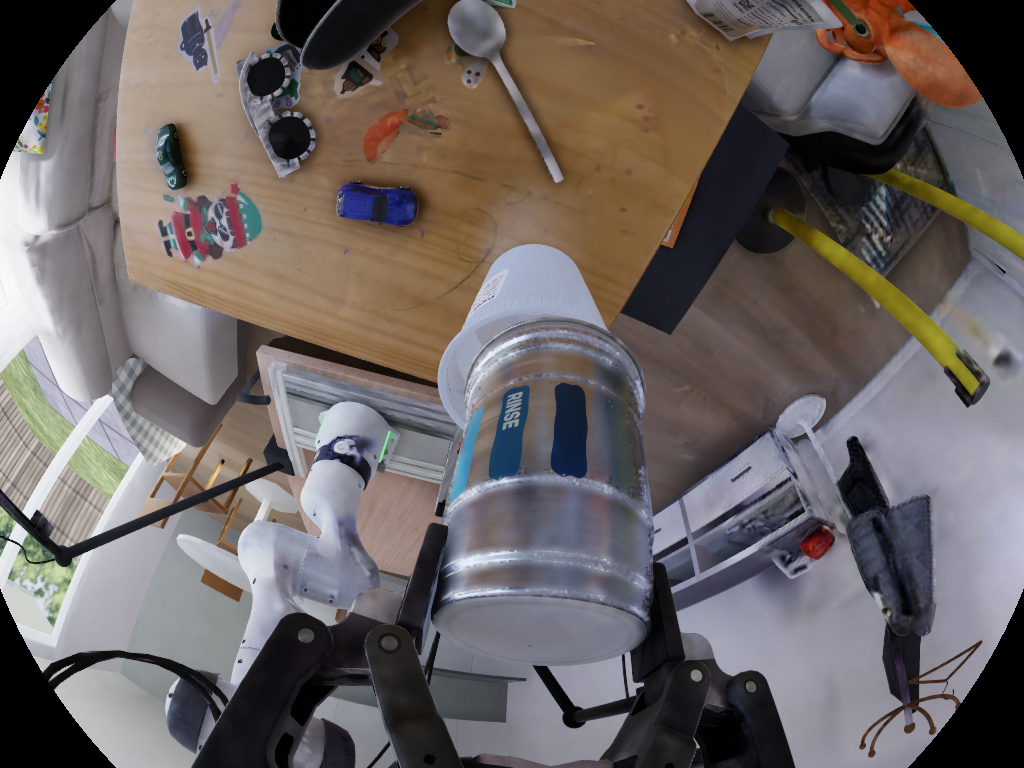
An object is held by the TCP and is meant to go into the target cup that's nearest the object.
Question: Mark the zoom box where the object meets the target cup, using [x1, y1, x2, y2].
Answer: [250, 150, 810, 710]
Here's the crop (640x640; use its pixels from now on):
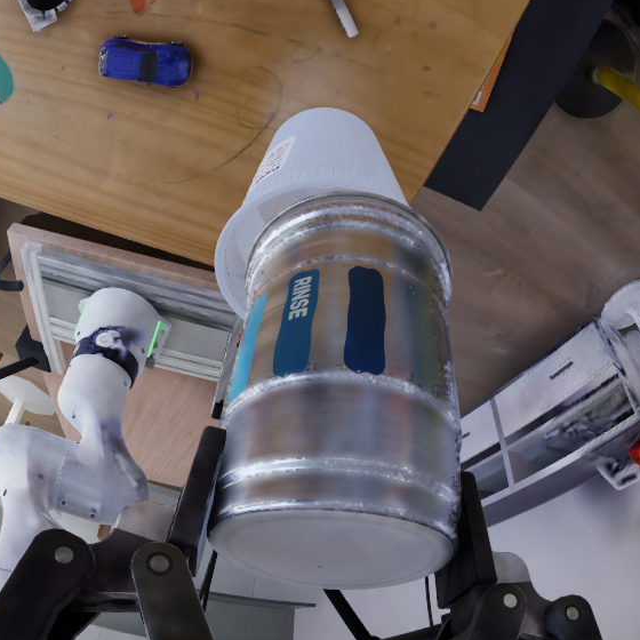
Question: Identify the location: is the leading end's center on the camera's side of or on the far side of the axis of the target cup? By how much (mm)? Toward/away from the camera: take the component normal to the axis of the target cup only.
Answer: Camera's side, 15 mm
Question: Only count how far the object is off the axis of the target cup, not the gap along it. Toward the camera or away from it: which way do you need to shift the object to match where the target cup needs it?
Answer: Away
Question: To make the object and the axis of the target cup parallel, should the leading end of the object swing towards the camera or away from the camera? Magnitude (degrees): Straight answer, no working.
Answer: Towards, 8°
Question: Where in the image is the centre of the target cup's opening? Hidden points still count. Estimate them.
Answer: (325, 277)
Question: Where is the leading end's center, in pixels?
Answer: (348, 287)
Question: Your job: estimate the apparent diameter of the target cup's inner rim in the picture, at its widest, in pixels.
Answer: 211 px
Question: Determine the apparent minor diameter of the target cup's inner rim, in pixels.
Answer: 160 px
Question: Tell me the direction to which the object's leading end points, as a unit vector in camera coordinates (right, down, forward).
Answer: [0.11, -0.54, 0.84]
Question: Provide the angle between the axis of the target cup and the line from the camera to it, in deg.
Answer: 42°
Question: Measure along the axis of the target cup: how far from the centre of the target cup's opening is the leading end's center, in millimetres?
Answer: 23 mm
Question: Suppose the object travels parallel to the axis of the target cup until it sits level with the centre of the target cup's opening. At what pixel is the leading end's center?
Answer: (346, 255)
